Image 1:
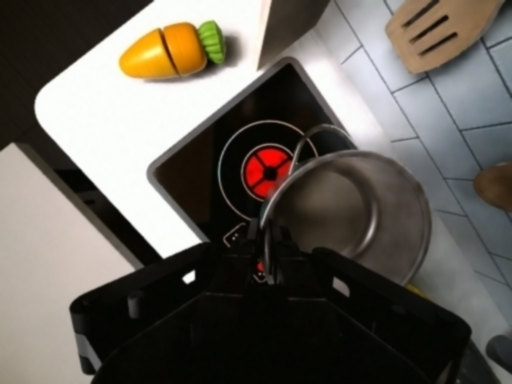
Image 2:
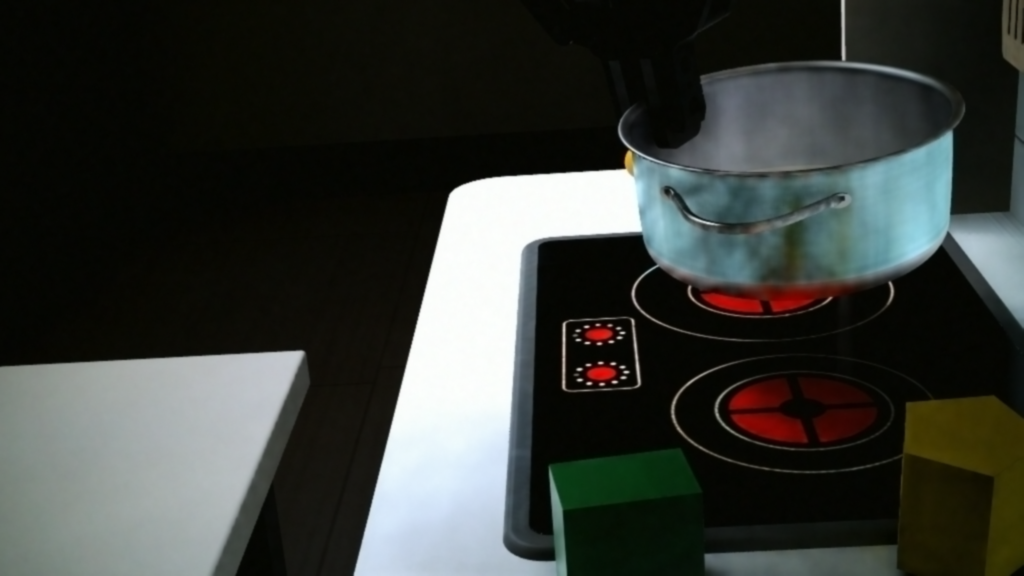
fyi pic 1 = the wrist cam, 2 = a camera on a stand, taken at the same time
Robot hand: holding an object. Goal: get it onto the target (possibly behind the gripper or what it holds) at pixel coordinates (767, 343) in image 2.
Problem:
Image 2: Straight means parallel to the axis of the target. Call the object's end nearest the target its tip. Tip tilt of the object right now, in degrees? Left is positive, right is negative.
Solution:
-3°

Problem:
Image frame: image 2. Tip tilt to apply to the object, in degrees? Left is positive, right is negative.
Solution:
+3°

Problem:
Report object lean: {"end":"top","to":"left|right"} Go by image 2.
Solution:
{"end":"top","to":"left"}

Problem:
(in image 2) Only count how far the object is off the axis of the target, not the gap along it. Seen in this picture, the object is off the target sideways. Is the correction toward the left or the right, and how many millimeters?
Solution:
Toward the left, 10 mm

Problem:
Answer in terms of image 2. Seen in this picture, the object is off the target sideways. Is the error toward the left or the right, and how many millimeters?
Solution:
Toward the right, 10 mm

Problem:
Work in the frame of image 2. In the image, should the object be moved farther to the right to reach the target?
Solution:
No

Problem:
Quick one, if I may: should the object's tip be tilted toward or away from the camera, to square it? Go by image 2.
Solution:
Toward

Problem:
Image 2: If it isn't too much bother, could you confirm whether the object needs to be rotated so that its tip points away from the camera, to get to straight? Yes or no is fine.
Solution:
No

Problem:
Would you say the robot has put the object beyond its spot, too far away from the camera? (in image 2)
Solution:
Yes

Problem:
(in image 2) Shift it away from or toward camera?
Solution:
Toward

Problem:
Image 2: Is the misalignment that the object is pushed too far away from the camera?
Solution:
Yes
